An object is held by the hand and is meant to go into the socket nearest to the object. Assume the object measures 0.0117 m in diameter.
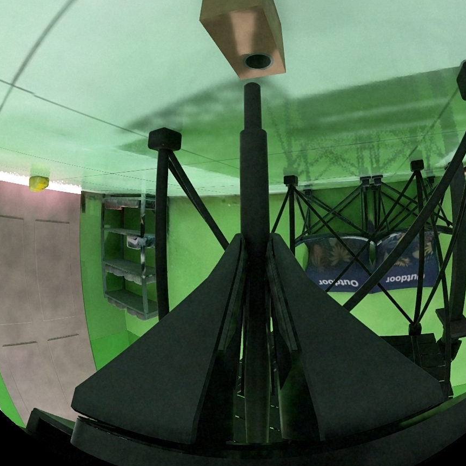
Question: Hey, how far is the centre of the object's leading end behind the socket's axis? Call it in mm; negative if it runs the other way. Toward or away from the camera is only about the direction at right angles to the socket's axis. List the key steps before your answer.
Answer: Leading end at (252, 85), socket at (258, 61)
Gap along the axis ≈ 15.6 mm
Pushed straight in, it lands at (251, 58)
Its miss has a component of 3.4 px toward the viewer
Scale that way ≈ 1.16 px/mm
Offset = 3.4 / 1.16 = 2.9 mm
Answer: -2.9
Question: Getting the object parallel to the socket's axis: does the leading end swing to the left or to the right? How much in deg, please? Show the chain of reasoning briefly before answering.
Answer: Leading end at (252, 85)
50 mm back along its center line: (254, 196)
If it were straight, that would be at (253, 196)
The difference has a component of 0.9 px to the right
At about 2.48 px/mm, that's 0.9 / 2.48 = 0.4 mm
Its rear end leans asin(0.4 / 50) = 0° that way
Answer: 0°
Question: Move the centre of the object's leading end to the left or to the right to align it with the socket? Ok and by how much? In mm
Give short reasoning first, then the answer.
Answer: Leading end at (252, 85), socket at (258, 61)
Gap along the axis ≈ 15.6 mm
Pushed straight in, it lands at (251, 58)
Its miss has a component of 6.6 px to the left
Scale that way ≈ 2.03 px/mm
Offset = 6.6 / 2.03 = 3.3 mm
Answer: right, 3.3 mm
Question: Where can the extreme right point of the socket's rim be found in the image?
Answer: (270, 61)
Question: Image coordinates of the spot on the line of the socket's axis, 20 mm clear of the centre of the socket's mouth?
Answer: (259, 96)
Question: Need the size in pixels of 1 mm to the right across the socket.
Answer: 2.0
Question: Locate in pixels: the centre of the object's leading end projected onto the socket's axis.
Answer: (259, 88)
